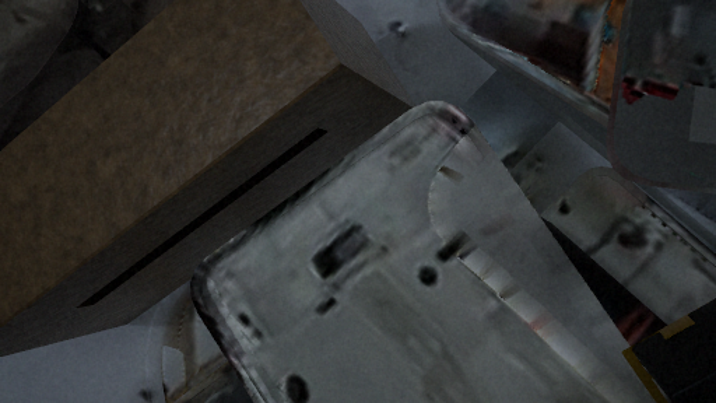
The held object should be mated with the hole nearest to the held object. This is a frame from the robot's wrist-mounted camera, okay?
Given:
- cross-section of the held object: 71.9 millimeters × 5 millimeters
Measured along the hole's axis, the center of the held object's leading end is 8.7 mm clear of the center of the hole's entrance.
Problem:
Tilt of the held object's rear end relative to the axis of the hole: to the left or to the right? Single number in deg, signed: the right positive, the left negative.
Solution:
2
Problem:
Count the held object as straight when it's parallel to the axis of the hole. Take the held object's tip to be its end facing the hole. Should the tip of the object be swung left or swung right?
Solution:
It should be swung right.
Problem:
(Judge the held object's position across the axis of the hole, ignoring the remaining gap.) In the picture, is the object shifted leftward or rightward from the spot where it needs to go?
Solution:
It's shifted rightward.
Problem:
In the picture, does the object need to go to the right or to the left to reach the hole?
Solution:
It needs to go to the left.
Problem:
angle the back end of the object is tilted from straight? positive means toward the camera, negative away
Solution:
-5°
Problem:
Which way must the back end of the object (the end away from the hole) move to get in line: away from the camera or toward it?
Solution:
Toward it
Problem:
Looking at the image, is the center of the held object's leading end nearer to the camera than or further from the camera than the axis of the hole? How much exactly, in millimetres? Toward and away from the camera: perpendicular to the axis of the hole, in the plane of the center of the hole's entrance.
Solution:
Nearer, 13.3 mm
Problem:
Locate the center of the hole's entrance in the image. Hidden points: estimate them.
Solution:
(196, 223)
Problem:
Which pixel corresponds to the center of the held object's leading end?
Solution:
(306, 186)
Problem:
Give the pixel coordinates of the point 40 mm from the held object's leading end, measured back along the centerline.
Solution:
(412, 347)
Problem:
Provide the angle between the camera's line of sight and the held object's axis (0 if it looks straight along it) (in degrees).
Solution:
81°
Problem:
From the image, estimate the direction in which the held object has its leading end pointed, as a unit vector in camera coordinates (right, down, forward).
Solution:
[-0.55, -0.83, 0.09]
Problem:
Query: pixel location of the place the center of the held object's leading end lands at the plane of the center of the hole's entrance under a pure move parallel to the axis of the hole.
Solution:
(285, 152)
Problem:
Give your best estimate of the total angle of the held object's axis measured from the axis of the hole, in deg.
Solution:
5°
